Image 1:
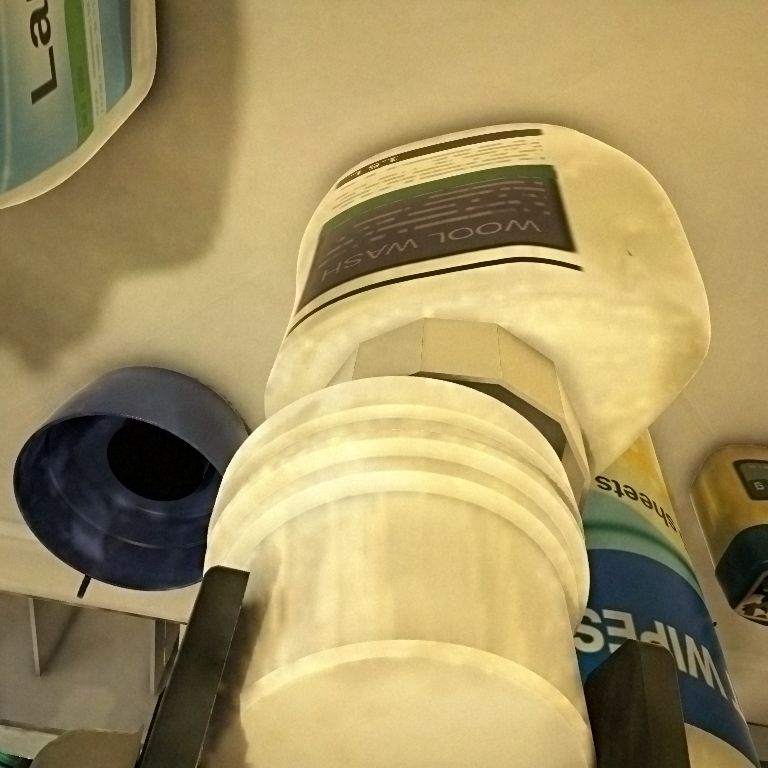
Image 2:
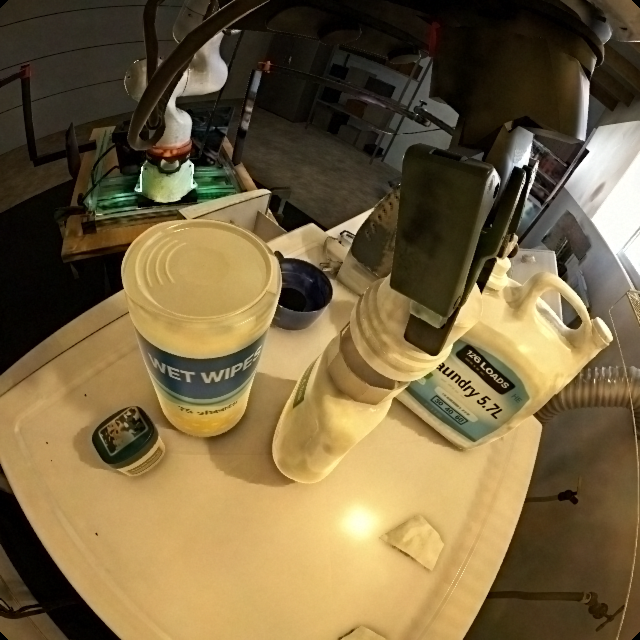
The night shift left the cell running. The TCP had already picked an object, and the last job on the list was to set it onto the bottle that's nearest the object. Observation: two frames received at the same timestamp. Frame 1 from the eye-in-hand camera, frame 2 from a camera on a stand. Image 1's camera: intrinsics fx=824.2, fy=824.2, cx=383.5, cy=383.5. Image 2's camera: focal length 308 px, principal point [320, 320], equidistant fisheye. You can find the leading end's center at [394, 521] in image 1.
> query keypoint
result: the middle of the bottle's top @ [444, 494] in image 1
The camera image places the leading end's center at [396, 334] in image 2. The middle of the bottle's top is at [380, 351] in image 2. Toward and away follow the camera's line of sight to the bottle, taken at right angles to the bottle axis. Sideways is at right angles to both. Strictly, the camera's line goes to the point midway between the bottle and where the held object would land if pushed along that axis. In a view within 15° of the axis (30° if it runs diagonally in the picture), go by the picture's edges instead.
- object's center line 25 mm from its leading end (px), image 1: [395, 606]
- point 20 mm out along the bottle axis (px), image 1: [442, 555]
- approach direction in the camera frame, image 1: [0.08, -0.52, 0.85]
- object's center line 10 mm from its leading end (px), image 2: [403, 327]
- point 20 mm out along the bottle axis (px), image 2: [393, 336]
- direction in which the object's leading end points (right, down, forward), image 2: [-0.30, 0.52, 0.80]
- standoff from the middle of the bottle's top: 13 mm
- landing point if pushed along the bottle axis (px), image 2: [387, 344]
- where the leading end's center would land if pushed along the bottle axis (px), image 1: [398, 483]

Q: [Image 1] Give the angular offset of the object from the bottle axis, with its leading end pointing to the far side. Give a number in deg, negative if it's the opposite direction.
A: 3

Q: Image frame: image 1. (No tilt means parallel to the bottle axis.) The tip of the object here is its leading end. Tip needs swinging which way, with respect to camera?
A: Toward the camera.

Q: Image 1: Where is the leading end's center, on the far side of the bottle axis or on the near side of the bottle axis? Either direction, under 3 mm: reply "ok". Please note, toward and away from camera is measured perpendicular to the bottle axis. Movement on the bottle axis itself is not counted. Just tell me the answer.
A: ok

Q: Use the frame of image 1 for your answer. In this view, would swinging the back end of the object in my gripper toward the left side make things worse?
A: No

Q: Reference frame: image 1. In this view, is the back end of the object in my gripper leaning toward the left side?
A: No

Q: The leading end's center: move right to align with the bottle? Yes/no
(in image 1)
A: yes

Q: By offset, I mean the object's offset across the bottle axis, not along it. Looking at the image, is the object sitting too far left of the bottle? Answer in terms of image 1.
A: Yes
